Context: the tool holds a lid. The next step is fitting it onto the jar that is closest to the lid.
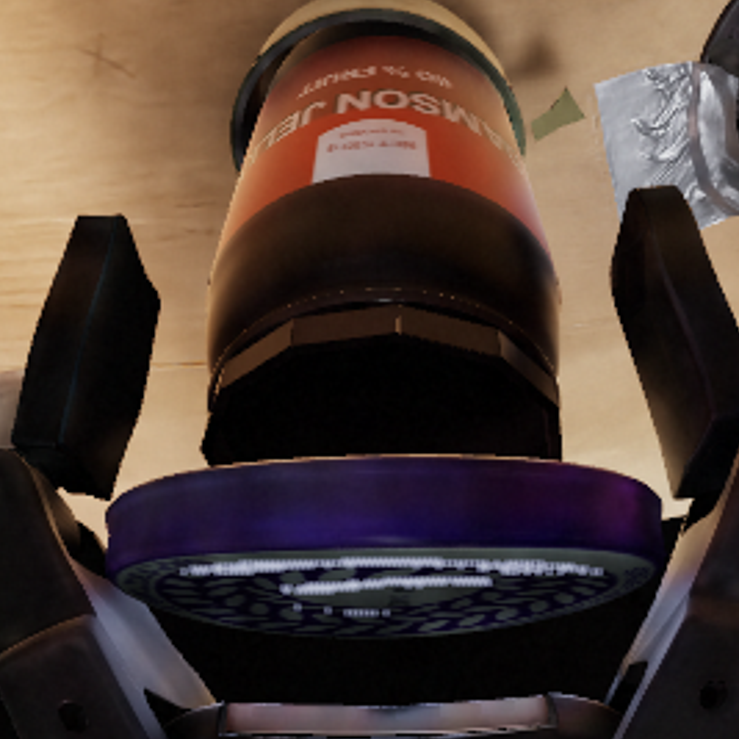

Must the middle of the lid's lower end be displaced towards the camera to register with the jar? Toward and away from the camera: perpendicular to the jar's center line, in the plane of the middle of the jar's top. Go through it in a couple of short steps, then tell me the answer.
Leading end at x=384, y=545, jar at x=384, y=465
Gap along the axis ≈ 28.0 mm
Pushed straight on, it lands at x=384, y=388
Its miss has a component of 77.0 px towards the camera
Scale that way ≈ 4.05 px/mm
Offset = 77.0 / 4.05 = 19.0 mm
Answer: No

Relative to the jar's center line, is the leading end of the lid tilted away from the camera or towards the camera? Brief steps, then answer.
If it were straight, the lid would be seen about 58° from end-on
It's seen about 76° from end-on
Its tail end leans 76 - 58 = 18° away from the camera, so its leading end points towards the camera
Answer: Towards

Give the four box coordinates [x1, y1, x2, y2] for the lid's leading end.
[105, 453, 661, 592]

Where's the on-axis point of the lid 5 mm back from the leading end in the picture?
x=385, y=583
